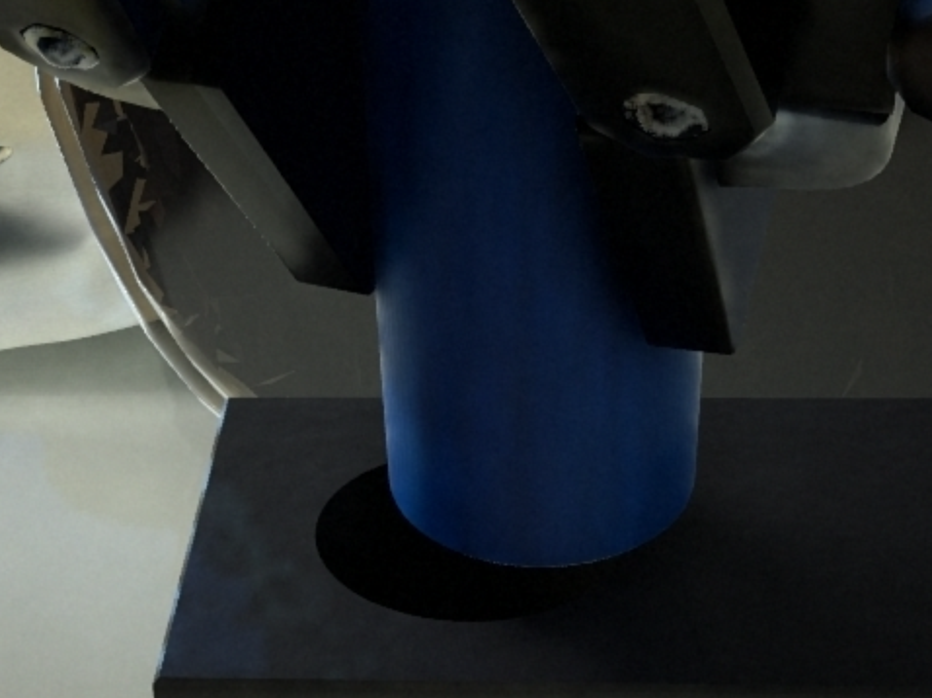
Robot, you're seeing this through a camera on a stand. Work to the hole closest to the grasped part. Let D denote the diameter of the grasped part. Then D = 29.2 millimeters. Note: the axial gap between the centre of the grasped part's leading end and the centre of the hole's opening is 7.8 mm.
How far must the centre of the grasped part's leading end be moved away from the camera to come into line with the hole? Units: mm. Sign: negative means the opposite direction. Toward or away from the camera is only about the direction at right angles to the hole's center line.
2
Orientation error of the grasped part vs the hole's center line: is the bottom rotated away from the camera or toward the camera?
Away
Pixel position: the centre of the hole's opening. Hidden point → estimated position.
(468, 529)
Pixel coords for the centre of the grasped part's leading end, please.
(540, 475)
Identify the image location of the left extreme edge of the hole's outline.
(314, 526)
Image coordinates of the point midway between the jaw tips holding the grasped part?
(541, 209)
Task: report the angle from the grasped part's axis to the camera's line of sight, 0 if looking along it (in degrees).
54
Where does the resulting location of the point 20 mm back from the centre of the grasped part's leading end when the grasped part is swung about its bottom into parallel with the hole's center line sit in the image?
(546, 284)
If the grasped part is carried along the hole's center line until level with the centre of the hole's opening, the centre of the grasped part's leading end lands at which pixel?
(537, 542)
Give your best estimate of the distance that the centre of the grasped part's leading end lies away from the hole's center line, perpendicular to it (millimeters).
7
